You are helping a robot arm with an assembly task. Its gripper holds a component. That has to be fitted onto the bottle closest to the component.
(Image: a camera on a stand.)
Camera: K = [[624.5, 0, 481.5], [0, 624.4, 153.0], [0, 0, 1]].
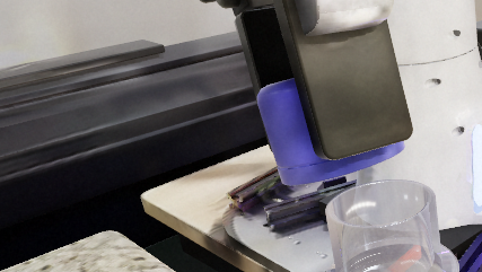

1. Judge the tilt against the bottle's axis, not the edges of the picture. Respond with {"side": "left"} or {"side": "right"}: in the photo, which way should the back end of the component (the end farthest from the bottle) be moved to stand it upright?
{"side": "right"}

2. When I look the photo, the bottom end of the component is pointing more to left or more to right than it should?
right

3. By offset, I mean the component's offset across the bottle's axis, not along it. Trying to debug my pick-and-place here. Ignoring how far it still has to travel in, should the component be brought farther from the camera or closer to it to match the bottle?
Closer

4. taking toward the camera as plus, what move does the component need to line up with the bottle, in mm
+14.5 mm

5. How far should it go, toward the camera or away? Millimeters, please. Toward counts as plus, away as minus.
+14.5 mm

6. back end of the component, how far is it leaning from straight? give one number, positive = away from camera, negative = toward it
+13°

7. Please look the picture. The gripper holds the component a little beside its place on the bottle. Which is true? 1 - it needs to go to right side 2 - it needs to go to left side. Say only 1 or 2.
1
